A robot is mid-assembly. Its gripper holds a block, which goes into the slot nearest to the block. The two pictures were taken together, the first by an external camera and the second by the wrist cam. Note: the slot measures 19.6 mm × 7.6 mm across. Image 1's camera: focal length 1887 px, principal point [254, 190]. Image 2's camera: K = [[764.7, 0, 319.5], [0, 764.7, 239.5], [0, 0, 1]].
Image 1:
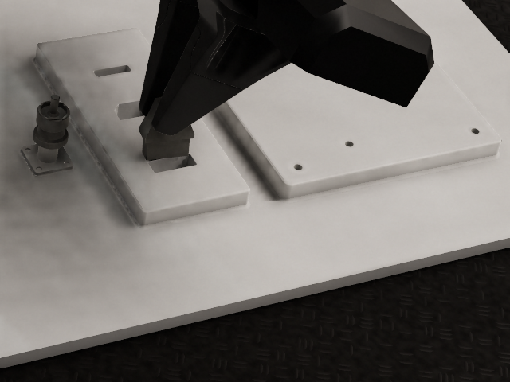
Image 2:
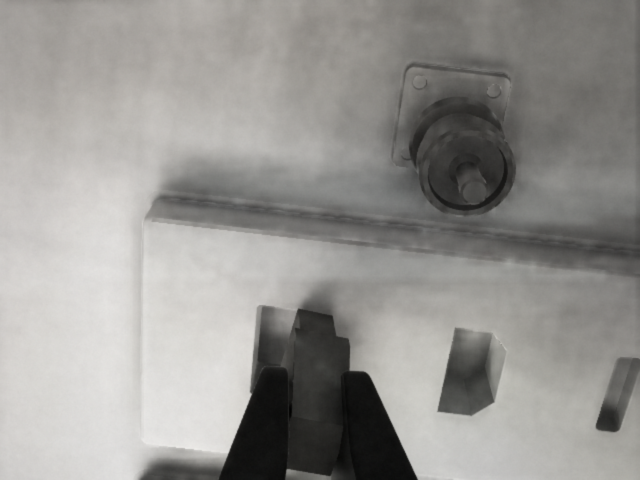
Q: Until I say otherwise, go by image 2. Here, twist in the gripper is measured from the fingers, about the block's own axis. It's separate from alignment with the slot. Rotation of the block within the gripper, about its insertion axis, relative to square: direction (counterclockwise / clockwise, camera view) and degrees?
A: clockwise, 9°

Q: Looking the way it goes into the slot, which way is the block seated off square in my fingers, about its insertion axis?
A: Clockwise

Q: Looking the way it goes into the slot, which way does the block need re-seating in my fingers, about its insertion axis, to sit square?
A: Counterclockwise

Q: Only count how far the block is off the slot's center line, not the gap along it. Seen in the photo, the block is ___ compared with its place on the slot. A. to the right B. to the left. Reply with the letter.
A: A

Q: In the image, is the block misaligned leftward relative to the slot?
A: No

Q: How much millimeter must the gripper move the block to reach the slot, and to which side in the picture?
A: 5 mm to the left

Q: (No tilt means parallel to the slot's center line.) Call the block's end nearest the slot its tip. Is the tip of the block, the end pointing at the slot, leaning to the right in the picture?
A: No

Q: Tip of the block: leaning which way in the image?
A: Left

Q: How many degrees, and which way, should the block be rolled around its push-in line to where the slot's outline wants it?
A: 10° counterclockwise.

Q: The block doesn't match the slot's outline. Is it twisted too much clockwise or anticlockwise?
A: clockwise

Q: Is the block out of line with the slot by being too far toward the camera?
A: Yes

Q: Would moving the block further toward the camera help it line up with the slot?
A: No

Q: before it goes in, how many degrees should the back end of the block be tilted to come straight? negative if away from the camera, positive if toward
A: -2°
